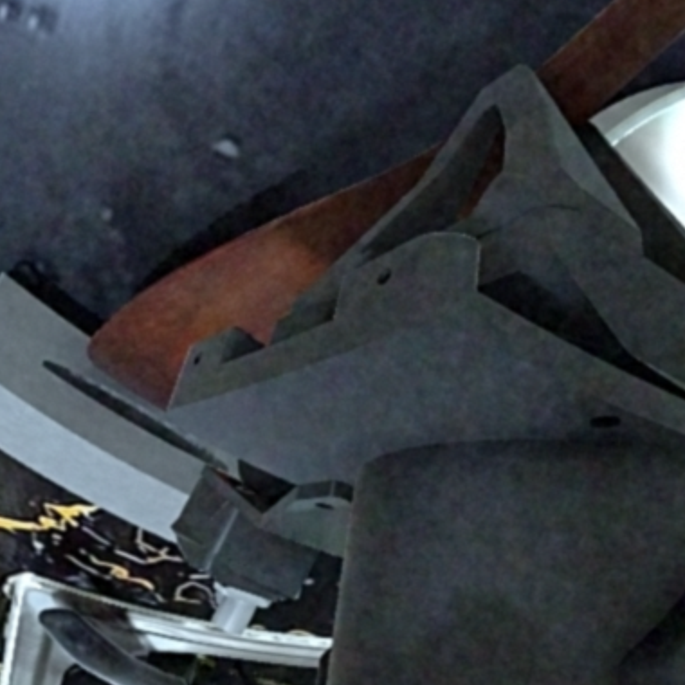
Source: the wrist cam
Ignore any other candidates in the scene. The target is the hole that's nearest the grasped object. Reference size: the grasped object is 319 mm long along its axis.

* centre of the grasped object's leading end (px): (162, 409)
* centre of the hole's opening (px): (139, 416)
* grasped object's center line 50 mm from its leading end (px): (238, 357)
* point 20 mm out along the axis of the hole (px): (166, 398)
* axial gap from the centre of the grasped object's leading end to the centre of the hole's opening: 8.6 mm
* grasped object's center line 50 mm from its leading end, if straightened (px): (239, 359)
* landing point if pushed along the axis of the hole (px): (150, 417)

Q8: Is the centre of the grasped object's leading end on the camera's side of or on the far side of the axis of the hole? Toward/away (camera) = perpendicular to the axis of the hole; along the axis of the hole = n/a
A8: far side

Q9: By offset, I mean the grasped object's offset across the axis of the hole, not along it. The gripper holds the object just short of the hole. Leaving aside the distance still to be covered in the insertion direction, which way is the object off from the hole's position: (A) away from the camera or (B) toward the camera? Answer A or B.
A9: A
